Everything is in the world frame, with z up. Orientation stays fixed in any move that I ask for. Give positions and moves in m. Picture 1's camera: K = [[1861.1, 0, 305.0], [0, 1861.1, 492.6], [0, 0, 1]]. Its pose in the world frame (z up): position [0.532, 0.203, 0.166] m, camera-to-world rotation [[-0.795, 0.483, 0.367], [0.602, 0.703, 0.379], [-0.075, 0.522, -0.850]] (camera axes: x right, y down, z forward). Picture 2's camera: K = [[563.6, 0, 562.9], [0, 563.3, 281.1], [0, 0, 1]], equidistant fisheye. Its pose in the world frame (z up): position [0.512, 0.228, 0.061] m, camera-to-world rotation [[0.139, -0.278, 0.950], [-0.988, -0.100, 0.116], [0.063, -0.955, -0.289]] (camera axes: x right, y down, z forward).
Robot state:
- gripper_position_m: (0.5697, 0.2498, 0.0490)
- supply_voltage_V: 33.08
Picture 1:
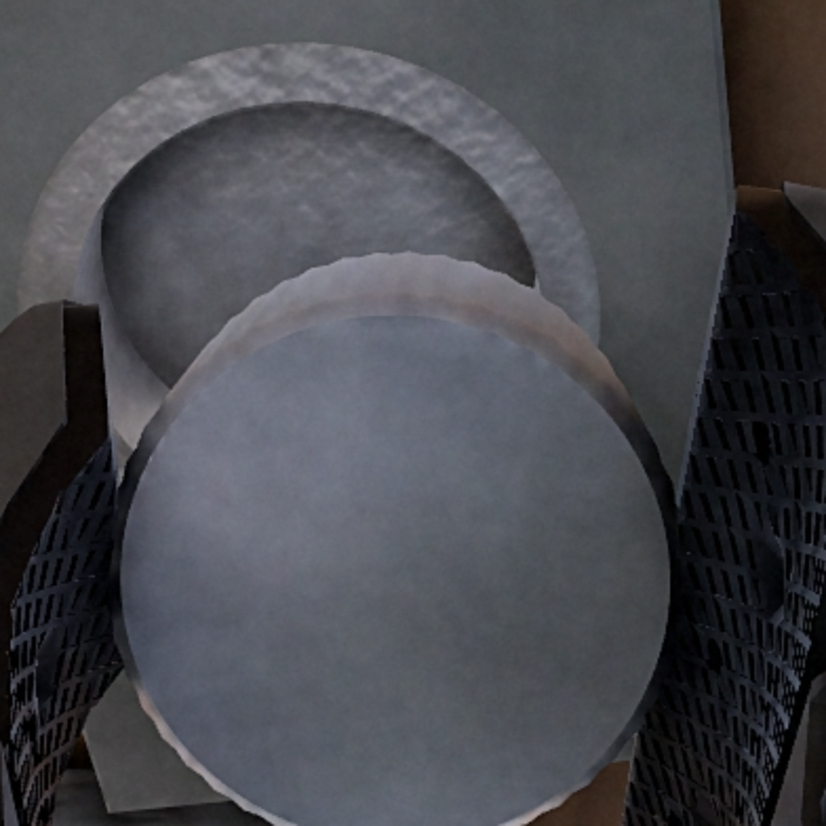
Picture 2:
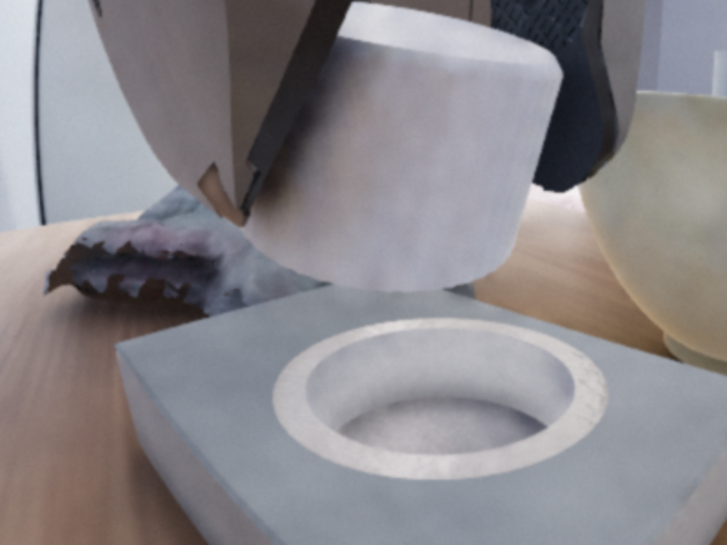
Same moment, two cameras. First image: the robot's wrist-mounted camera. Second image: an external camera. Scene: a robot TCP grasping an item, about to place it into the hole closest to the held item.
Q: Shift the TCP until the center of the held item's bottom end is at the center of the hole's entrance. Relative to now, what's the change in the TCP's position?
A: (0.0067, -0.0061, -0.0260)
